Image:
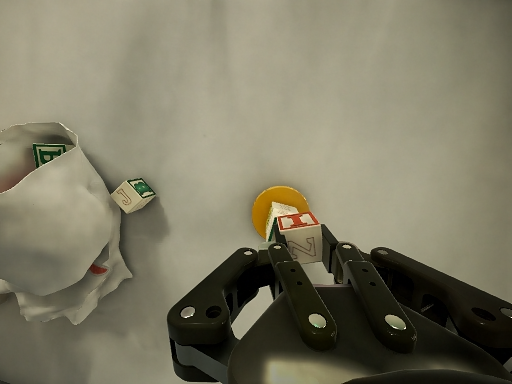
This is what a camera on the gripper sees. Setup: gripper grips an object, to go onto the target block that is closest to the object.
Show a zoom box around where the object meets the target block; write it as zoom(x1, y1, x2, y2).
zoom(250, 170, 350, 270)
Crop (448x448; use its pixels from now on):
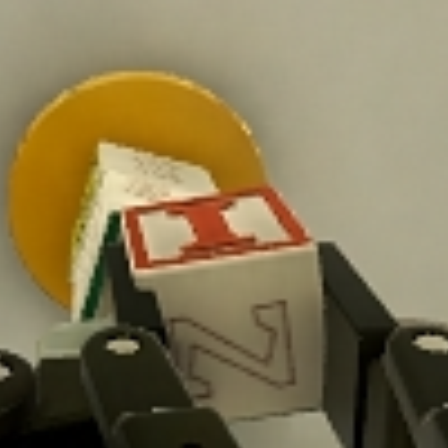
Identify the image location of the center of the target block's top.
(161, 294)
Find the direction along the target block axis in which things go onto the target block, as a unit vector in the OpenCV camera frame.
[0.07, -0.18, 0.98]
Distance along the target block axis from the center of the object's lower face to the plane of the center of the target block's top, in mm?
3.5 mm
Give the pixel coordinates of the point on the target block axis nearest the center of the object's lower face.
(163, 301)
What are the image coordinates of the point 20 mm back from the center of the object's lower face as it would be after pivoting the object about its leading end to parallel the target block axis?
(220, 308)
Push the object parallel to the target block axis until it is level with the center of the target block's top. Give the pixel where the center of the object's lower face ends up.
(203, 260)
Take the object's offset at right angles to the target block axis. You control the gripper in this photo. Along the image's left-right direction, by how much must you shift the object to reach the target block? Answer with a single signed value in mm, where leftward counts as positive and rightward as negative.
+10.0 mm
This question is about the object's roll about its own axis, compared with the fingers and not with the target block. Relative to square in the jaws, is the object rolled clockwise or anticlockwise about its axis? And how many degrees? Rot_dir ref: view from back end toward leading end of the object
9° anticlockwise
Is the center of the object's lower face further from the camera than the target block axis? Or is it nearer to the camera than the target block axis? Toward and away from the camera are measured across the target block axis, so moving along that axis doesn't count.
nearer
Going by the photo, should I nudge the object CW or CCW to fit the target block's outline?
Nudge it 24° CW.
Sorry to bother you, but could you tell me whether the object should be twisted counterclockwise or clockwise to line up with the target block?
Clockwise
